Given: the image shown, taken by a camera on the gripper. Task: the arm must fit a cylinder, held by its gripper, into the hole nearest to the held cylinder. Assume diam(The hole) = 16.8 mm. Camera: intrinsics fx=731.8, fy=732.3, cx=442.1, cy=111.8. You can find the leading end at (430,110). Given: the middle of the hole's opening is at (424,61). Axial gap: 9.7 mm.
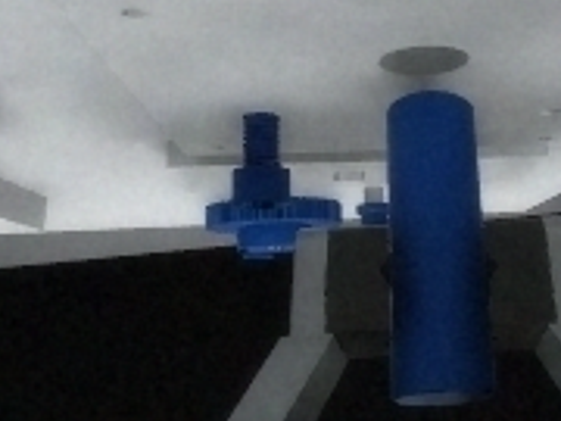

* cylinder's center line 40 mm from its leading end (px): (441,337)
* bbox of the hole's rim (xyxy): [379, 46, 469, 75]
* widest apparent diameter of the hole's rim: 90 px
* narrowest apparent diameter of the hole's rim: 29 px
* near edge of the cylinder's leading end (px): (428,89)
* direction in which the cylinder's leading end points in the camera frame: [-0.05, -0.88, 0.47]
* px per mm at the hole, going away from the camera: 1.7
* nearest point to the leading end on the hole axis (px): (427,112)
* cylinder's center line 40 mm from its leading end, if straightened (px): (443,341)
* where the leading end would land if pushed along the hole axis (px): (427,60)
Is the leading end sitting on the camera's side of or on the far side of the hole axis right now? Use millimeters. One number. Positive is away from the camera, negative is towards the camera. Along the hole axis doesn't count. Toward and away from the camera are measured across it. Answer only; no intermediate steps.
-0.8
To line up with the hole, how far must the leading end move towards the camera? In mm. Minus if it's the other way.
-0.8
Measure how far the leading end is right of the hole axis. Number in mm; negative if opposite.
0.6
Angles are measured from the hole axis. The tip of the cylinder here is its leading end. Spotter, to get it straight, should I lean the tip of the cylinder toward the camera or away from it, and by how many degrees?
Toward the camera, 13°
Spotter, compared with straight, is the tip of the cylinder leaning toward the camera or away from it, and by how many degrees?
Away from the camera, 13°
